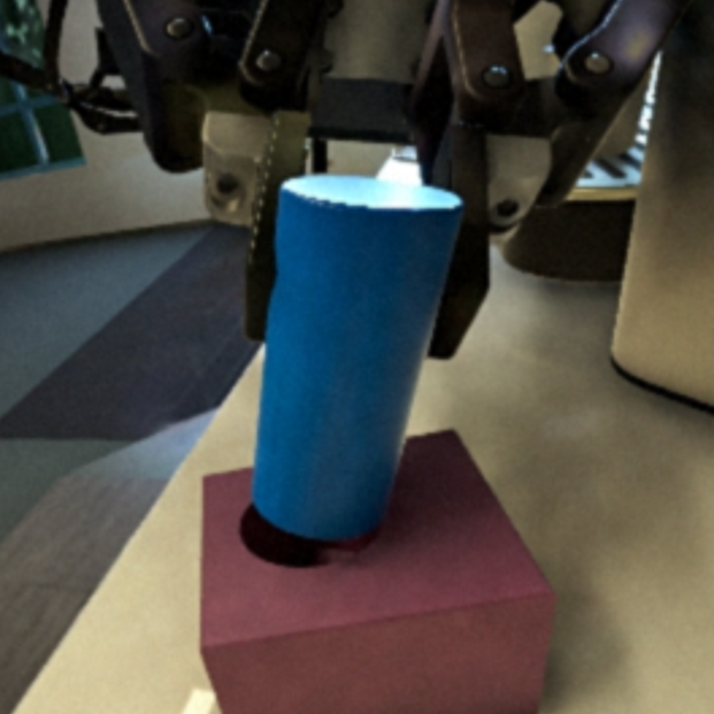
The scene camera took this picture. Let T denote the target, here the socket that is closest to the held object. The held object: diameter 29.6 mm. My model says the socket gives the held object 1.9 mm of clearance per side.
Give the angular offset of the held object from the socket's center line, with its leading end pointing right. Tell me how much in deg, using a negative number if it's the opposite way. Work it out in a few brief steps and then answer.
Leading end at (318, 500)
50 mm back along its center line: (359, 260)
If it were straight, that would be at (283, 268)
The difference has a component of 77.0 px right
At about 5.94 px/mm, that's 77.0 / 5.94 = 13.0 mm
Its top leans asin(13.0 / 50) = 15° that way, so its leading end points left
Answer: -15

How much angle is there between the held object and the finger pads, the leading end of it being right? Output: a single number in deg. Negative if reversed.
1
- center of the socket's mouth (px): (310, 517)
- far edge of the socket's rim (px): (304, 477)
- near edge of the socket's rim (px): (317, 566)
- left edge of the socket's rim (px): (239, 529)
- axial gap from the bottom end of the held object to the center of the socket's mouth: 6.2 mm
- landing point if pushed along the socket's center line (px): (321, 521)
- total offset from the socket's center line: 3.1 mm
